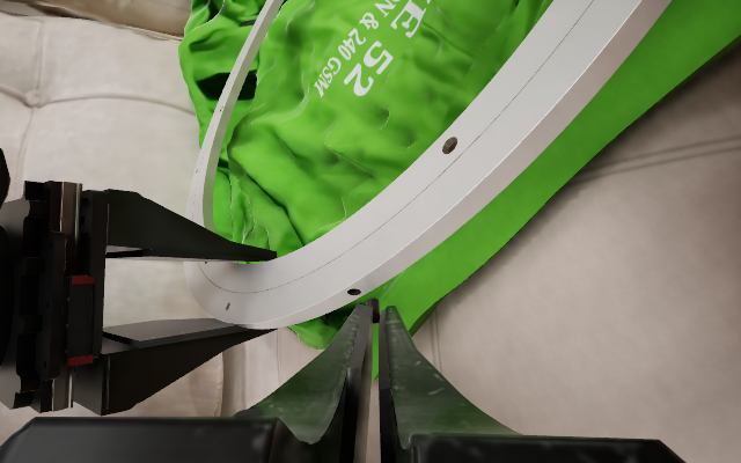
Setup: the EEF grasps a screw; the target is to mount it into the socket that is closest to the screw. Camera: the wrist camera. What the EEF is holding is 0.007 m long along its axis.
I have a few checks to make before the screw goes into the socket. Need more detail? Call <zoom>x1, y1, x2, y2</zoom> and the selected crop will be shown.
<zoom>300, 250, 420, 370</zoom>
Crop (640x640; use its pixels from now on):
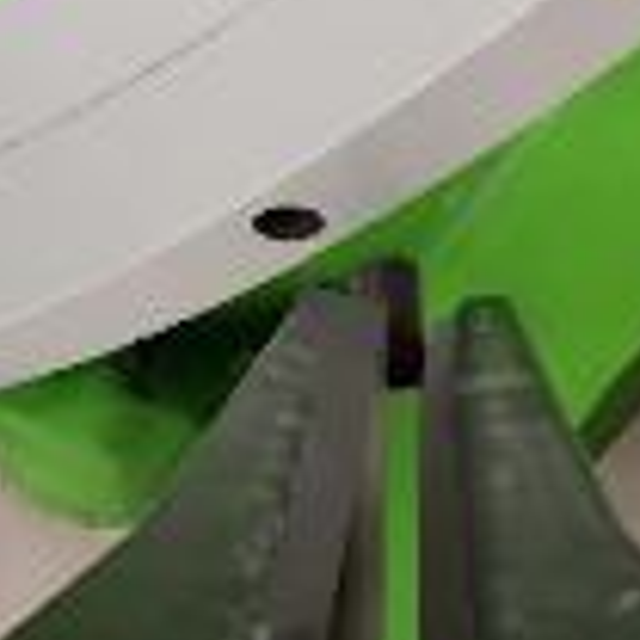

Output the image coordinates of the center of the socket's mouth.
(288, 223)

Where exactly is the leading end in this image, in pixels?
(387, 275)

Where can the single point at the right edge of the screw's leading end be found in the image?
(422, 274)

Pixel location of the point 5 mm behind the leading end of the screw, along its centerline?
(390, 345)

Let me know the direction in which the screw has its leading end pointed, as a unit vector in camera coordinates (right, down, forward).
[-0.02, -0.75, 0.67]

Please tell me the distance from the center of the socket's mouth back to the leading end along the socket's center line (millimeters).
2 mm

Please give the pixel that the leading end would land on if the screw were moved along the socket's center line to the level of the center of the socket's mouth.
(387, 248)

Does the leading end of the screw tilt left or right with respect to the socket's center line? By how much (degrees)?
left, 1°

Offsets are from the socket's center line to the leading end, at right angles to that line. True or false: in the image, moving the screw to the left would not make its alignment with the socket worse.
True

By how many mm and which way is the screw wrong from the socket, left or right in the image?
6 mm right

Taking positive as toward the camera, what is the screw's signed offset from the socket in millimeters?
-3 mm

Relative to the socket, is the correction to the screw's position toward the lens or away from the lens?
Toward the lens
